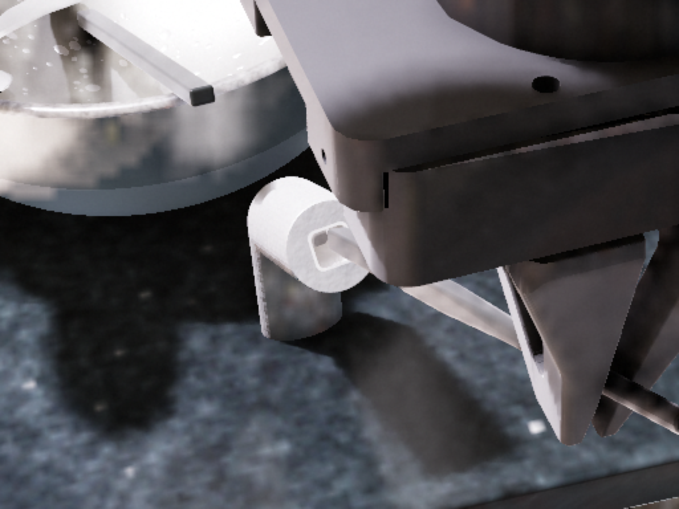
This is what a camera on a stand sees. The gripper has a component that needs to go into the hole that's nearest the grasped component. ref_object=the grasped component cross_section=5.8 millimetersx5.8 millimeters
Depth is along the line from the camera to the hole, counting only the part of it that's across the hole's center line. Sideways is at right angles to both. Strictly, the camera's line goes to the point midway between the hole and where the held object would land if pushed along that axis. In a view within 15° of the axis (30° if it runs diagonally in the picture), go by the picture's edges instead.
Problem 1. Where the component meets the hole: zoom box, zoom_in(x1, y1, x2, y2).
zoom_in(240, 150, 380, 290)
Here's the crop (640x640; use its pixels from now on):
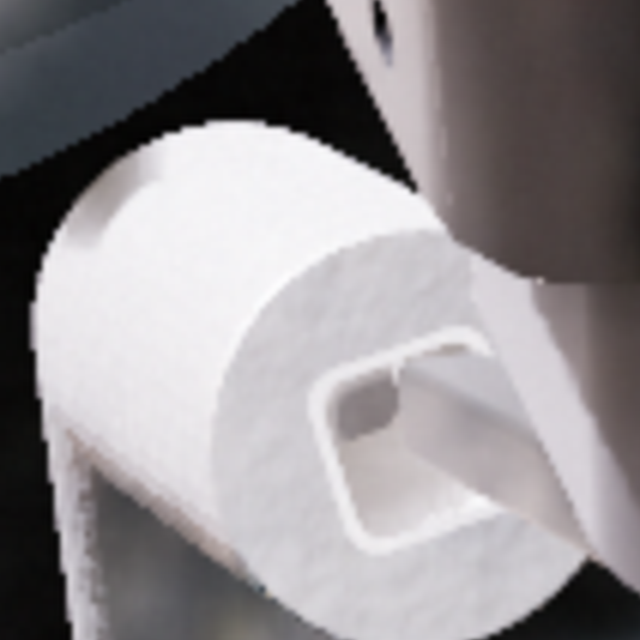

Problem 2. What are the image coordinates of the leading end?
(445, 404)

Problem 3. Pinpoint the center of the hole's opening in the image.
(418, 440)

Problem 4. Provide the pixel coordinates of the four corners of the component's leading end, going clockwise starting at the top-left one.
(392, 360), (490, 348), (499, 447), (401, 460)

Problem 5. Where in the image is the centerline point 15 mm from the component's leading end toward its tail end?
(506, 436)

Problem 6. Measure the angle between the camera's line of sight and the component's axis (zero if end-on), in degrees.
15°

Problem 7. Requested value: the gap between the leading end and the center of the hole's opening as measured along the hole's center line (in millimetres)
11.5 mm

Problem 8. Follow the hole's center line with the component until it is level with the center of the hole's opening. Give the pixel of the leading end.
(399, 376)

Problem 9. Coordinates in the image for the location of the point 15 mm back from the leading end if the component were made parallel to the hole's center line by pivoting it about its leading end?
(509, 442)

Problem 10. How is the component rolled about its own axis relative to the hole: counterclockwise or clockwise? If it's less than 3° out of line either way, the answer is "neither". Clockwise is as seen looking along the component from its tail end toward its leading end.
clockwise

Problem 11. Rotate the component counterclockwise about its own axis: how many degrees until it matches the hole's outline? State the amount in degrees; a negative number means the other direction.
12

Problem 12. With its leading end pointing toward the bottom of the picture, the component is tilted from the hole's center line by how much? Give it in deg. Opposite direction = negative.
1

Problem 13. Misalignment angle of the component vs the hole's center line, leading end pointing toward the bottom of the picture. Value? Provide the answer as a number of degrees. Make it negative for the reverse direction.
1

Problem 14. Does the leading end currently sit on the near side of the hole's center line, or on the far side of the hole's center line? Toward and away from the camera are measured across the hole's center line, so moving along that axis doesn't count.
near side

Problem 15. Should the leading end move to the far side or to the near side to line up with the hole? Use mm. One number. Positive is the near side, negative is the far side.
-3.1

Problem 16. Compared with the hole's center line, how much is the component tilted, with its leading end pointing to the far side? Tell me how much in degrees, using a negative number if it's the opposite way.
1
